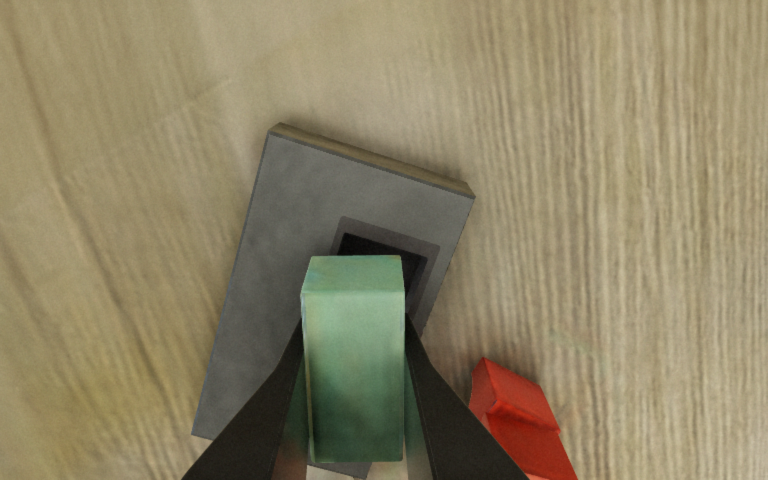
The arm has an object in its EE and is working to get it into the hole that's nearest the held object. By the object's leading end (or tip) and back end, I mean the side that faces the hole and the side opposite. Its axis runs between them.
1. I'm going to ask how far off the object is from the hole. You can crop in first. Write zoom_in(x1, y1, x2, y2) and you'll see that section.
zoom_in(200, 130, 550, 480)
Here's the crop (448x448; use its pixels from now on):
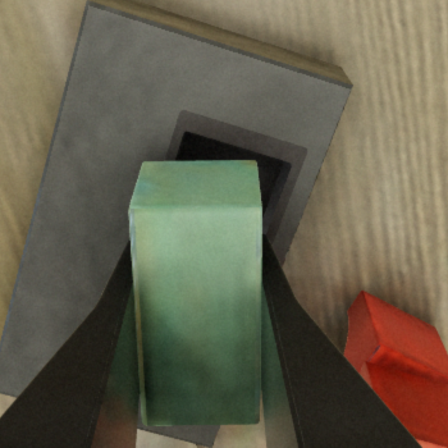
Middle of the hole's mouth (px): (205, 244)
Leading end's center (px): (202, 263)
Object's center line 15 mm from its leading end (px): (200, 292)
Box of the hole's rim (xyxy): [124, 130, 292, 346]
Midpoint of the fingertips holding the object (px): (202, 253)
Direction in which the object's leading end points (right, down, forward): [-0.01, -0.33, 0.94]
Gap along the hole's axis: 9.0 mm
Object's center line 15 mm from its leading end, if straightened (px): (199, 292)
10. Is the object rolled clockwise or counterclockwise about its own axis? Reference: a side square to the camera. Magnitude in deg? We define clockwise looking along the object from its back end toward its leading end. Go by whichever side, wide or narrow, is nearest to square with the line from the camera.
5° counterclockwise
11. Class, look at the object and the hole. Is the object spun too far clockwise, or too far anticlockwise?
anticlockwise
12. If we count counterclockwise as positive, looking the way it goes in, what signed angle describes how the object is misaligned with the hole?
18°
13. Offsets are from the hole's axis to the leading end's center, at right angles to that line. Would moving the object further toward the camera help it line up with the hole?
Yes
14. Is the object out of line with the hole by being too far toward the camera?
No
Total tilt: 1°
